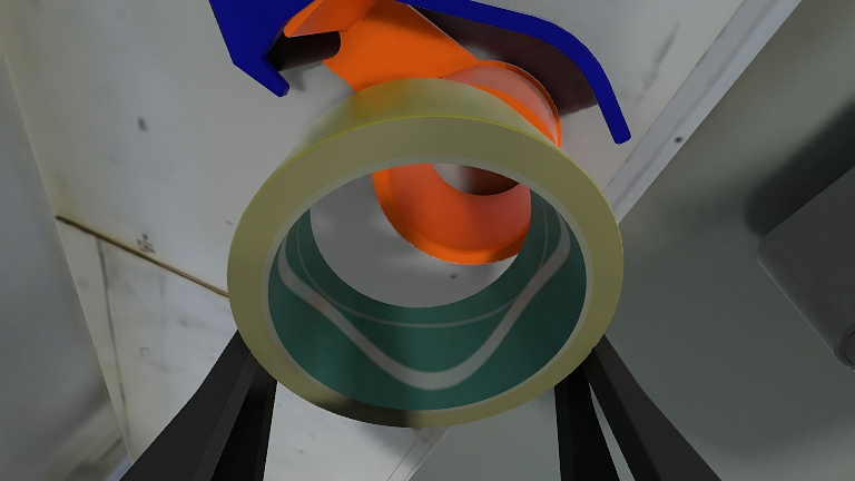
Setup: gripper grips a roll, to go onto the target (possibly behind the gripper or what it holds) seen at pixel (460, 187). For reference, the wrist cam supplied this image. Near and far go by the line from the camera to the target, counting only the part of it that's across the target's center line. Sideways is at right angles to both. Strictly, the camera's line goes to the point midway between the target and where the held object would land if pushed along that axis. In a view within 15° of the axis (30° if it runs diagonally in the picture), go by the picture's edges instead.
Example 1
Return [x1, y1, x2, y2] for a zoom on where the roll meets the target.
[240, 0, 680, 440]
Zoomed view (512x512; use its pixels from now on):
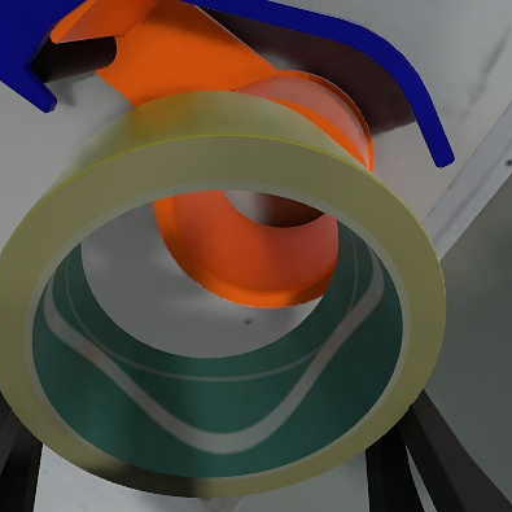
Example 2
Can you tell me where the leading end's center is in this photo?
x=211, y=260
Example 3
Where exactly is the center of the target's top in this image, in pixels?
x=256, y=218
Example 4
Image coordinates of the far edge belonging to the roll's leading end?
x=162, y=372
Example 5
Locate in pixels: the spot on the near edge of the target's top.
x=312, y=112
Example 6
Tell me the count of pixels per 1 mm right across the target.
3.0
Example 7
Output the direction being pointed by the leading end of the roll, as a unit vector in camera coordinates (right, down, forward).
[-0.05, -0.52, 0.85]
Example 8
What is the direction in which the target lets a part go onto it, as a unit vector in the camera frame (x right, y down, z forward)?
[0.26, -0.52, 0.81]
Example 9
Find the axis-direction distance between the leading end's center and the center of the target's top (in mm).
23 mm
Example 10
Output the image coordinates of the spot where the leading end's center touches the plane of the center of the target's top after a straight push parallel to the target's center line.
x=229, y=228
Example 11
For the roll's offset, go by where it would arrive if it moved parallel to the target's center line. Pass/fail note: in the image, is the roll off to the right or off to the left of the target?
Off to the left
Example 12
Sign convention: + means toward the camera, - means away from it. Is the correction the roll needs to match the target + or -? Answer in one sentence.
The correction is +.
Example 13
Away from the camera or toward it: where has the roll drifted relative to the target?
Away from it
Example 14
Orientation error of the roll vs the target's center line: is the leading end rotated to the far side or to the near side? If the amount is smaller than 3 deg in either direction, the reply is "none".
Far side
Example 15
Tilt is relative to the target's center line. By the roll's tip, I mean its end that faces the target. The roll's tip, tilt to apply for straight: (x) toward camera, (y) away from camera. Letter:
x
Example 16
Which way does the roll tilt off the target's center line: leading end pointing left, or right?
Left
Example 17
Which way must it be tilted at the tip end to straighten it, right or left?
right
